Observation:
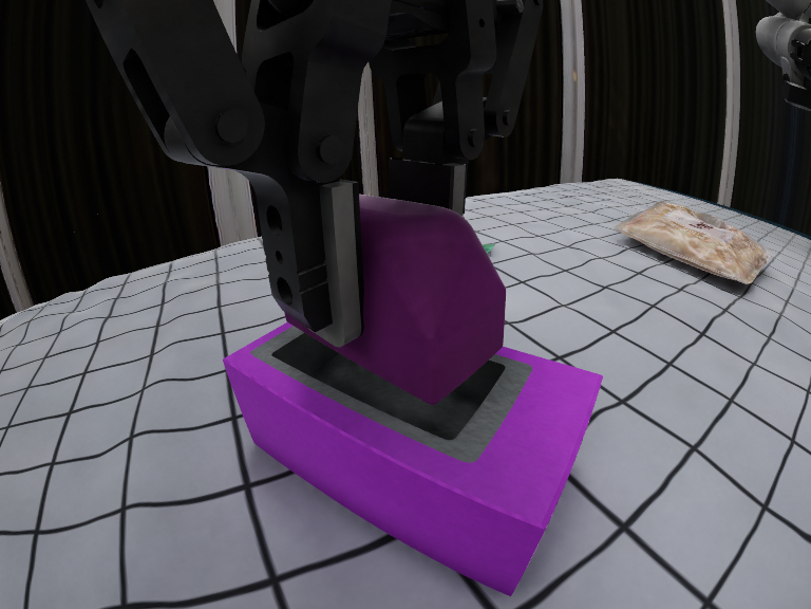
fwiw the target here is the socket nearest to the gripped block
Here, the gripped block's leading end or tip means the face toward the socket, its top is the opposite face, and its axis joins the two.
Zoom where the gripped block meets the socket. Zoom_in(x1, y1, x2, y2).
zoom_in(180, 120, 640, 580)
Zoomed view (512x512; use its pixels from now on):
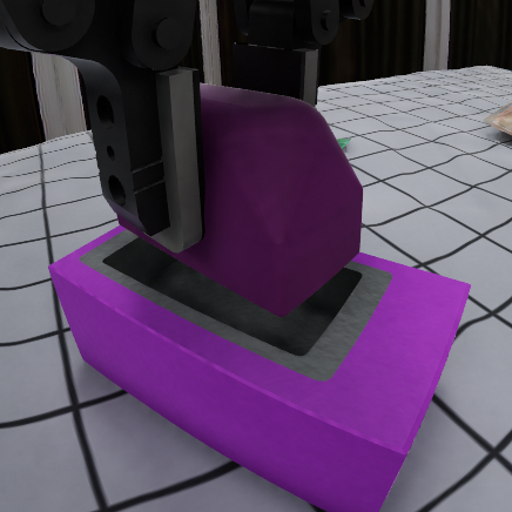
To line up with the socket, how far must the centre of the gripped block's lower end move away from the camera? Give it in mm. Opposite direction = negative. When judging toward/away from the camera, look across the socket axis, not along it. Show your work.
Leading end at (228, 238), socket at (224, 269)
Gap along the axis ≈ 6.8 mm
Pushed straight in, it lands at (229, 259)
Its miss has a component of 9.0 px away from the camera
Scale that way ≈ 2.16 px/mm
Offset = 9.0 / 2.16 = 4.2 mm
Answer: -4.2
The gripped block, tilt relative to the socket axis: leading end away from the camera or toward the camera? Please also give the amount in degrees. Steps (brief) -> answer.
Leading end at (228, 238)
30 mm back along its center line: (218, 125)
If it were straight, that would be at (219, 125)
The difference has a component of 0.6 px away from the camera
At about 1.18 px/mm, that's 0.6 / 1.18 = 0.5 mm
Its top leans asin(0.5 / 30) = 1° that way, so its leading end points toward the camera
Answer: toward, 1°
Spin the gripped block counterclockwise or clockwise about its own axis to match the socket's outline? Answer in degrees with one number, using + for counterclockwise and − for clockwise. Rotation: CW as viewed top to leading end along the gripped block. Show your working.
Across its leading end, its midline runs from (181, 263) to (267, 216)
Matched to the socket, that would run from (188, 266) to (261, 214)
So it's rolled about 8° clockwise
Answer: 8
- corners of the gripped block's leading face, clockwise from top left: (116, 224), (196, 189), (364, 252), (282, 320)
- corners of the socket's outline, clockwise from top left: (99, 260), (178, 213), (366, 274), (303, 358)
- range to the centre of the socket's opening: 11.0 cm
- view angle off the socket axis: 55°
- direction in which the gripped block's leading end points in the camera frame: [0.05, 0.90, 0.44]
